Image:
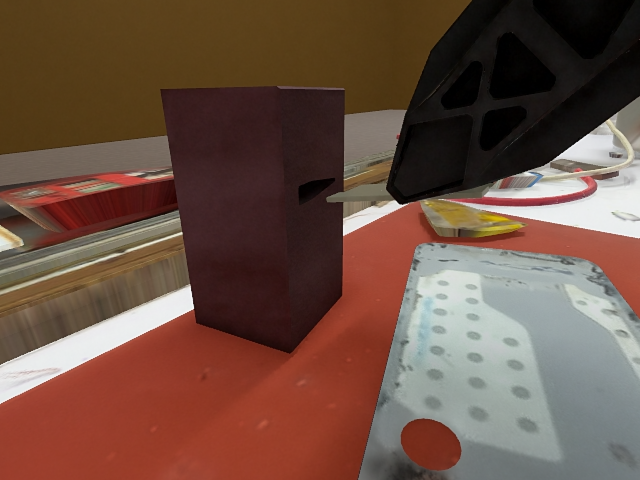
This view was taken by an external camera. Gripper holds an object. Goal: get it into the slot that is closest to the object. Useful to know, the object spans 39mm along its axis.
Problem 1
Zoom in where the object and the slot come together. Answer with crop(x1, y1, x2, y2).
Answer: crop(190, 40, 520, 370)
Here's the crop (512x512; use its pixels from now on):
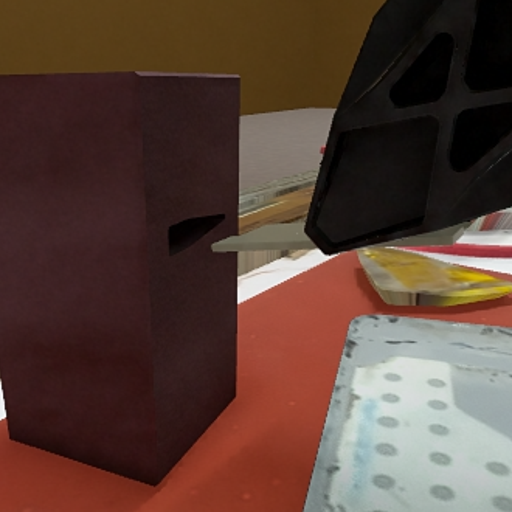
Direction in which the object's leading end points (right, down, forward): [-0.81, -0.04, 0.59]
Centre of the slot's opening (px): [199, 228]
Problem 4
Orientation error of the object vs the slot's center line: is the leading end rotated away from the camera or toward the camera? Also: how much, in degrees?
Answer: Away, 10°
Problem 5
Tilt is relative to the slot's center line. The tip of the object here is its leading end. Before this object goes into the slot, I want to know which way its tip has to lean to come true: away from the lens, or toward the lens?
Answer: Toward the lens
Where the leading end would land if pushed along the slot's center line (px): [202, 232]
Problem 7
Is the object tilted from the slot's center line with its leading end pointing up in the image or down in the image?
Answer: Down
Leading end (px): [240, 236]
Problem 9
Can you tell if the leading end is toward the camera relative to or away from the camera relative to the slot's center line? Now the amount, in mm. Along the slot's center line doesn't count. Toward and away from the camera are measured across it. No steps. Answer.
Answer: Away, 1.6 mm
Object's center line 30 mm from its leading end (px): [405, 228]
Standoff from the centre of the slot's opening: 7.8 mm
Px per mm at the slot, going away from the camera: 2.4
